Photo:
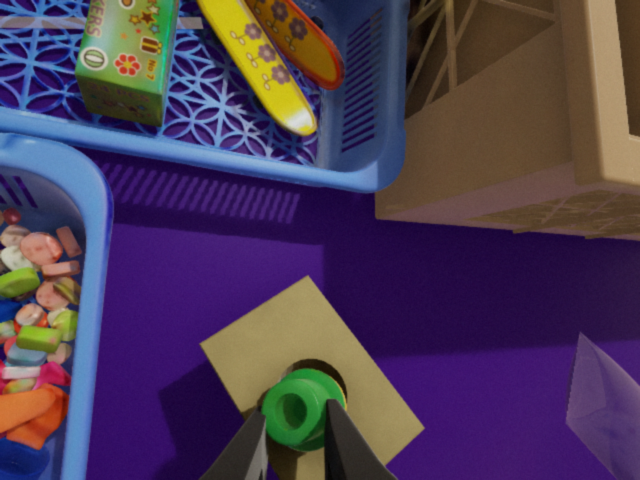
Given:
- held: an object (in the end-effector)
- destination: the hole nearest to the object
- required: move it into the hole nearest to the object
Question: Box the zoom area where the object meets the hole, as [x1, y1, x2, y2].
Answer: [200, 270, 410, 480]
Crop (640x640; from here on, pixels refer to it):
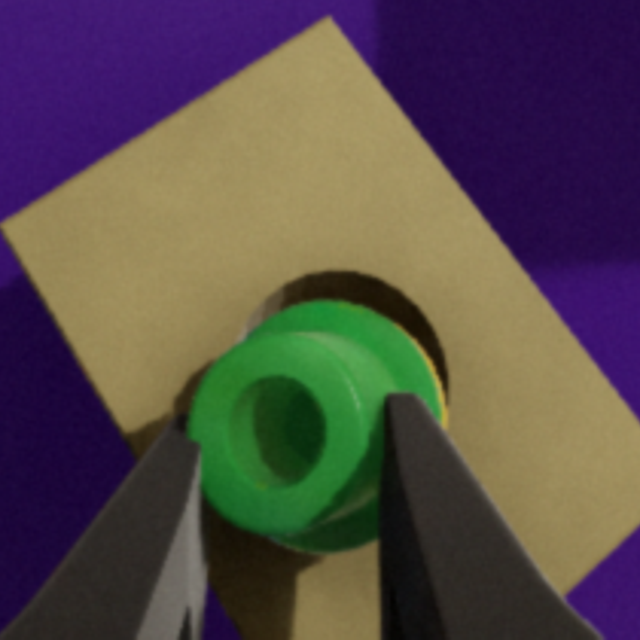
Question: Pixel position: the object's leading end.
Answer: (340, 419)
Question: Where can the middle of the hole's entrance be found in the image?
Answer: (338, 384)
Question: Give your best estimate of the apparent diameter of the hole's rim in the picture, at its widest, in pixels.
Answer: 239 px
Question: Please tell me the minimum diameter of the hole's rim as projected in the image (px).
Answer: 221 px
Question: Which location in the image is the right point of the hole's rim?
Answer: (449, 385)
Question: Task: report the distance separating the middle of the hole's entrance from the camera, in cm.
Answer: 14.0 cm
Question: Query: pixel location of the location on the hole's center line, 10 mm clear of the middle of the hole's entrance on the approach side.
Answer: (347, 371)
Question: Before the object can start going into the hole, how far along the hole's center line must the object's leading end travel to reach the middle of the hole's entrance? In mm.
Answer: Can't tell exactly from nearly end-on: probably 2 to 17 mm. A look from the side would settle it.
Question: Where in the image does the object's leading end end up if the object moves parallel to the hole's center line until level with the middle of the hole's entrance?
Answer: (337, 424)
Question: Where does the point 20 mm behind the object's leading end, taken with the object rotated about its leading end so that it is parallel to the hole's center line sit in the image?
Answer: (359, 395)
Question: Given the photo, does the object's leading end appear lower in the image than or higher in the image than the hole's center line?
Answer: lower
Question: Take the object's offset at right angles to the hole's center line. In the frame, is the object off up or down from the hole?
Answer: down
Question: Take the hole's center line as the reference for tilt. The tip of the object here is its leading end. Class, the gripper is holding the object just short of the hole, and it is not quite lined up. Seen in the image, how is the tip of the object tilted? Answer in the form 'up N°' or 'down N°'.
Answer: up 7°
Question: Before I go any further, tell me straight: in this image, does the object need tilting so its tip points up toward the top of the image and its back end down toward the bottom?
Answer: No
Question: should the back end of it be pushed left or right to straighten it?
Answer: right
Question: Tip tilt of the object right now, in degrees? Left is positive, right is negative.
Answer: -15°
